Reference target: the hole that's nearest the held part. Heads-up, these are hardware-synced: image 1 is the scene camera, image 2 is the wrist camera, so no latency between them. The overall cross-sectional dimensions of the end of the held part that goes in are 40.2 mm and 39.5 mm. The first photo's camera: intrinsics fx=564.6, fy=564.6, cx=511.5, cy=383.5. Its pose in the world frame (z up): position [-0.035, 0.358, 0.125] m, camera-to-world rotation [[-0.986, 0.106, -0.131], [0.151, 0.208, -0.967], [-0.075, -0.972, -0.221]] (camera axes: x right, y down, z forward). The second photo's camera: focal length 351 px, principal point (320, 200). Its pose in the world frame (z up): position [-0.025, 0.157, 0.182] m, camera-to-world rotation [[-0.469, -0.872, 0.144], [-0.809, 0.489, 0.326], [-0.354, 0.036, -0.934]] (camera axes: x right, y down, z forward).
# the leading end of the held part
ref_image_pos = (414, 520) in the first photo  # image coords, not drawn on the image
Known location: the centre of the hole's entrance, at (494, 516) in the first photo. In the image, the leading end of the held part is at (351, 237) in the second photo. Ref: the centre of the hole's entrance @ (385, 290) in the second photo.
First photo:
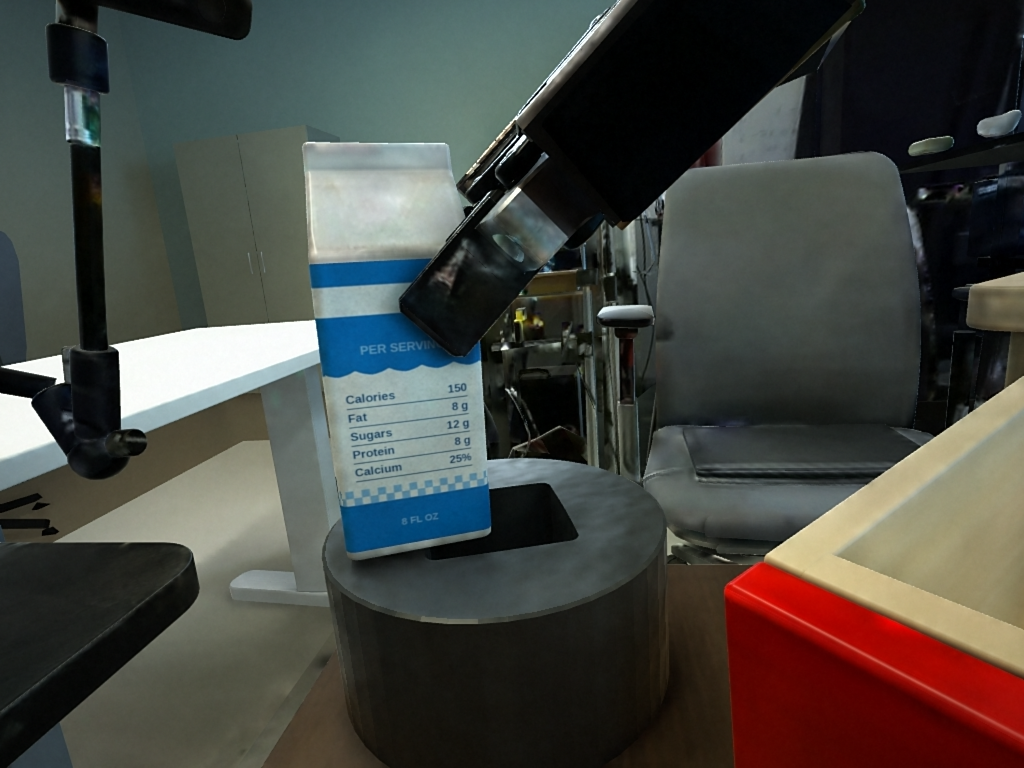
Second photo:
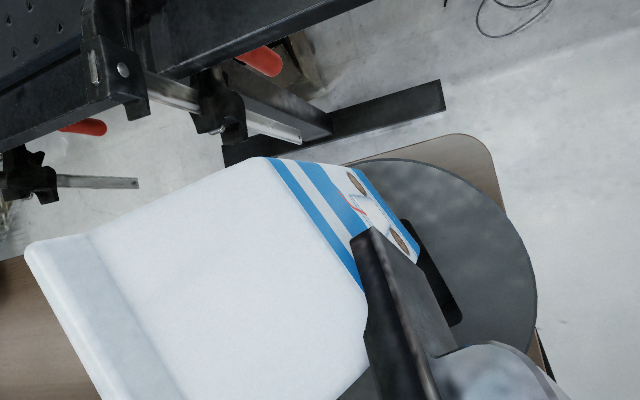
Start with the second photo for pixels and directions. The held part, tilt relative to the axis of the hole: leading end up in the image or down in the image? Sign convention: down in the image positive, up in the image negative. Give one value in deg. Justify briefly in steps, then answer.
Leading end at (351, 237)
50 mm back along its center line: (301, 267)
If it were straight, that would be at (298, 263)
The difference has a component of 3.7 px down in the image
At about 3.86 px/mm, that's 3.7 / 3.86 = 1.0 mm
Its tail end leans asin(1.0 / 50) = 1° that way, so its leading end points up in the image
Answer: -1
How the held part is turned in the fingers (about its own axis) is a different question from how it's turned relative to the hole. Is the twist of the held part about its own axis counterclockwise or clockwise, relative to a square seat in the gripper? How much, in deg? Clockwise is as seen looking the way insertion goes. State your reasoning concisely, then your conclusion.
Across its leading end, its midline runs from (322, 197) to (381, 278)
Square in the fingers, that would run from (324, 195) to (379, 280)
So it's rolled about 4° counterclockwise
Answer: counterclockwise, 4 degrees
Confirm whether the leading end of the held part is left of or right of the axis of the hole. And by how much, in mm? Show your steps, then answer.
Leading end at (351, 237), hole at (385, 290)
Gap along the axis ≈ 2.8 mm
Pushed straight in, it lands at (353, 236)
Its miss has a component of 32.7 px left
Scale that way ≈ 2.52 px/mm
Offset = 32.7 / 2.52 = 13.0 mm
Answer: left, 13.0 mm
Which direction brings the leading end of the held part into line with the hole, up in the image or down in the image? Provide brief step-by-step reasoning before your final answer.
Leading end at (351, 237), hole at (385, 290)
Gap along the axis ≈ 2.8 mm
Pushed straight in, it lands at (353, 236)
Its miss has a component of 51.9 px up in the image
Scale that way ≈ 2.53 px/mm
Offset = 51.9 / 2.53 = 20.5 mm
Answer: down
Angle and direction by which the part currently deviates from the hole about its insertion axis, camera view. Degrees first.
8° counterclockwise
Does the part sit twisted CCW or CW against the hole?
It sits twisted 8° CCW.
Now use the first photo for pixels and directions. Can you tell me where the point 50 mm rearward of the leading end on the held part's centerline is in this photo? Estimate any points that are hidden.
(398, 355)
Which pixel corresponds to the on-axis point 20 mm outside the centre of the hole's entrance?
(489, 454)
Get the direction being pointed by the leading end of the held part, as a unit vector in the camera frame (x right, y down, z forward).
[0.05, 0.97, 0.22]
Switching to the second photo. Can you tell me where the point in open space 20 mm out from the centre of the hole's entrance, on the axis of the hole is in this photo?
(374, 307)
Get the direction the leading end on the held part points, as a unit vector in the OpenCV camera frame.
[0.34, -0.06, 0.94]
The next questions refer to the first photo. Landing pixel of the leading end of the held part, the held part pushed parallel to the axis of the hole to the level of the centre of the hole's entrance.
(415, 528)
